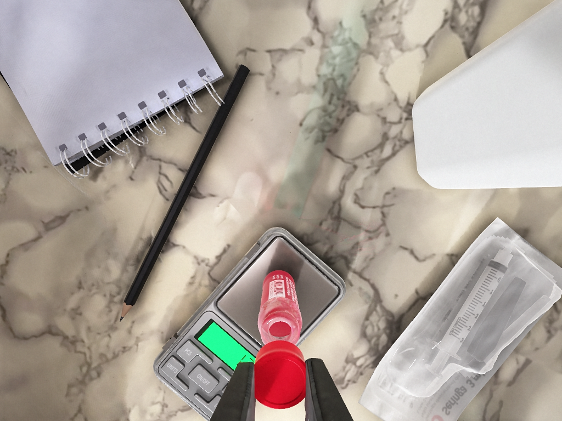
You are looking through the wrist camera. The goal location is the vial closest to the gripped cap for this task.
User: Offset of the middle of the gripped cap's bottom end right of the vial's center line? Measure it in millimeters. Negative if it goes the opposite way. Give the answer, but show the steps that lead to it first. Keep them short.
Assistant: Leading end at (279, 363), vial at (280, 333)
Gap along the axis ≈ 20.7 mm
Pushed straight on, it lands at (279, 333)
Its miss has a component of 1.3 px left
Scale that way ≈ 2.55 px/mm
Offset = 1.3 / 2.55 = 0.5 mm
Final answer: -0.5
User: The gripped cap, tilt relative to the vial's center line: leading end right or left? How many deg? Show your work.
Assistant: Leading end at (279, 363)
10 mm back along its center line: (280, 384)
If it were straight, that would be at (280, 382)
The difference has a component of 0.3 px left
At about 3.44 px/mm, that's 0.3 / 3.44 = 0.1 mm
Its rear end leans asin(0.1 / 10) = 1° that way, so its leading end points right
Final answer: 1° right
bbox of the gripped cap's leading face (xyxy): [254, 339, 304, 385]
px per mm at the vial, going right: 2.6
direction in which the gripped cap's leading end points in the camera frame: [-0.01, -0.12, 0.99]
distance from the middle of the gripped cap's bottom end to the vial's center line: 0.5 mm
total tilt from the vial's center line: 3°
